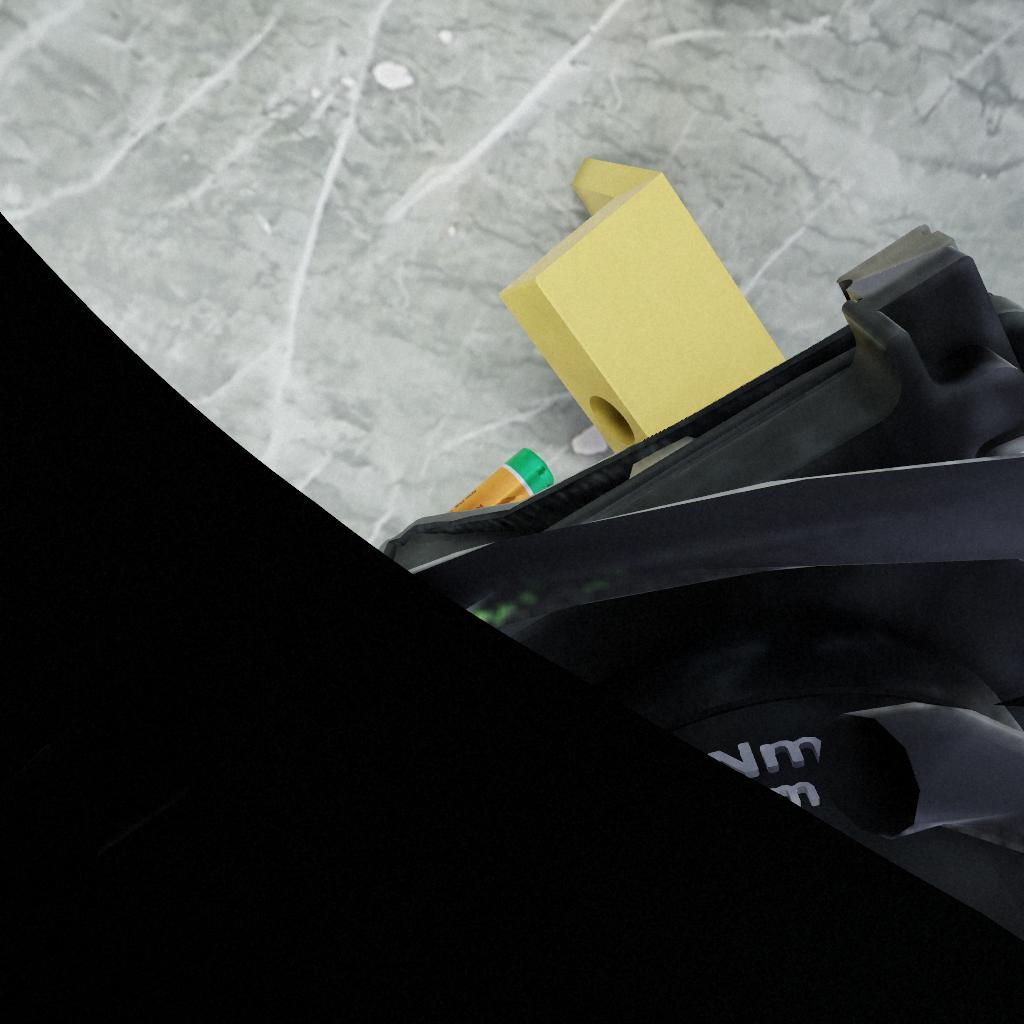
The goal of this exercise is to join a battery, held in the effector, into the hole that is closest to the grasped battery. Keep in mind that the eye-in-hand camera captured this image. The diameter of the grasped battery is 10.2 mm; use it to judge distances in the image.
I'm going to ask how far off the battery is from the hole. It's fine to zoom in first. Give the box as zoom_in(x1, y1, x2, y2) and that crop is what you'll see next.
zoom_in(440, 310, 670, 540)
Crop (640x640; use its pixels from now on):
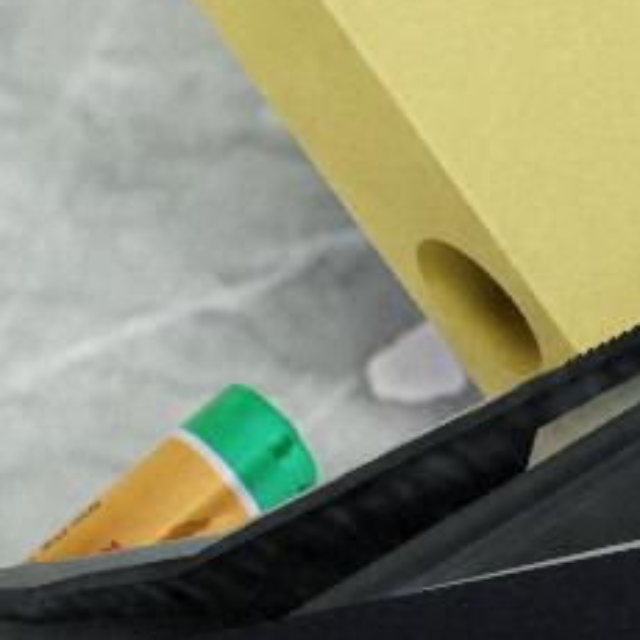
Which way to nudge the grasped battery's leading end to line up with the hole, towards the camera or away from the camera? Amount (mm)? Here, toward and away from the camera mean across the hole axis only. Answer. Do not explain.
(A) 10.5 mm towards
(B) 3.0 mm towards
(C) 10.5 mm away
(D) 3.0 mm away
B
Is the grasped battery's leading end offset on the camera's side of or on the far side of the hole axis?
Far side
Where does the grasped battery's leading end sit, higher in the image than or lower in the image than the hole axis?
Higher
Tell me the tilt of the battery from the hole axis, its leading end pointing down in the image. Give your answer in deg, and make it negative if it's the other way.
1
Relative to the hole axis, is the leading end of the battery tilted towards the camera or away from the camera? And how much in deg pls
0 deg
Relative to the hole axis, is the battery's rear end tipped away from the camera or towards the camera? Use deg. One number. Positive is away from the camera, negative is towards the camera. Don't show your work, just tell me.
0
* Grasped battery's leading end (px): (286, 422)
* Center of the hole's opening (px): (478, 307)
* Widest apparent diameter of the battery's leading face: 134 px
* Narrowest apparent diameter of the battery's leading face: 35 px
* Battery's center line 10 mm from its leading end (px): (188, 507)
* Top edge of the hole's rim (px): (419, 242)
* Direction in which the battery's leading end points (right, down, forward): [0.74, -0.64, 0.20]
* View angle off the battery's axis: 75 deg
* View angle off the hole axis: 70 deg
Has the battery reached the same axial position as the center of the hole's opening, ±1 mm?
No
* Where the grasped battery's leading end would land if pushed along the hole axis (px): (440, 285)
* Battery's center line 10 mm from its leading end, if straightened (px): (189, 508)
